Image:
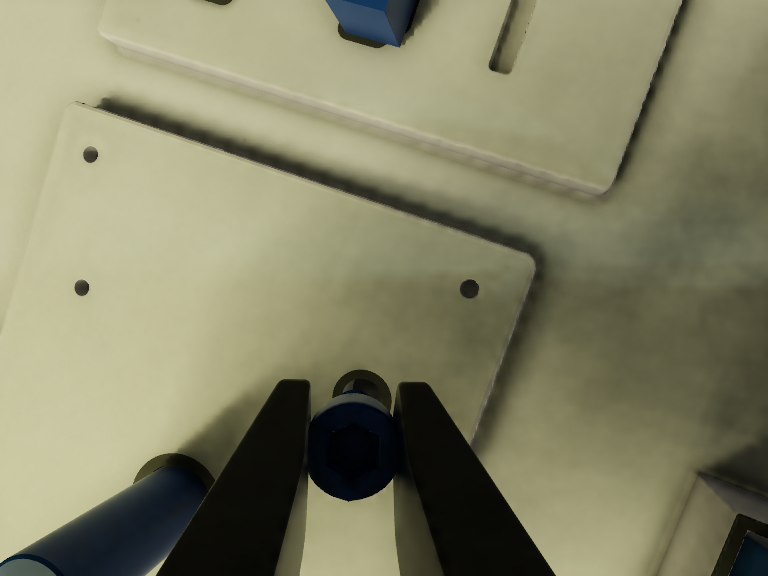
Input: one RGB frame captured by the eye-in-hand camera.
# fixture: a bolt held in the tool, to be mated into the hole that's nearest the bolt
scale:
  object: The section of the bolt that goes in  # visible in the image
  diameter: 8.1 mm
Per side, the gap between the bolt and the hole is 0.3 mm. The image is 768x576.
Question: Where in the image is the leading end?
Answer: (354, 412)
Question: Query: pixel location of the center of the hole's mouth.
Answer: (361, 399)
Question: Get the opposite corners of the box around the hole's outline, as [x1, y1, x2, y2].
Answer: [340, 378, 382, 421]
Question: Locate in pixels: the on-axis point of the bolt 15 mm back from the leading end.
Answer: (353, 429)
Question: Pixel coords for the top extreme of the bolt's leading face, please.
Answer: (354, 388)
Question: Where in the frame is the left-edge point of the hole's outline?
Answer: (340, 399)
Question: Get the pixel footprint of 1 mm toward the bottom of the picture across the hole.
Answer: 4.8
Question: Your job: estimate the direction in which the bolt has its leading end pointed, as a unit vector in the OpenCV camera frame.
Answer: [-0.05, 0.04, 1.00]
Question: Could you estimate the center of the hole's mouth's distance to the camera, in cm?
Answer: 11.9 cm
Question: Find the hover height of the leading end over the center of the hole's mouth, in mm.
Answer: 15.8
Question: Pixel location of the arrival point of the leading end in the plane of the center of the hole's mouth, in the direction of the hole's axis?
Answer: (372, 393)
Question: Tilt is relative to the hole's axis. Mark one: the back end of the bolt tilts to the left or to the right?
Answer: right
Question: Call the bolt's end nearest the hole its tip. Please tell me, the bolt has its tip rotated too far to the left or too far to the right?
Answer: Too far to the left.
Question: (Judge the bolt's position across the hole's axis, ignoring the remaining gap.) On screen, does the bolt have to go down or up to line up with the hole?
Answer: Down
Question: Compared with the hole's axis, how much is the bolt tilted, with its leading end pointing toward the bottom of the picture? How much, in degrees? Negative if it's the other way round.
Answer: 4.0
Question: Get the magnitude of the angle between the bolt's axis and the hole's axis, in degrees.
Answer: 14.2
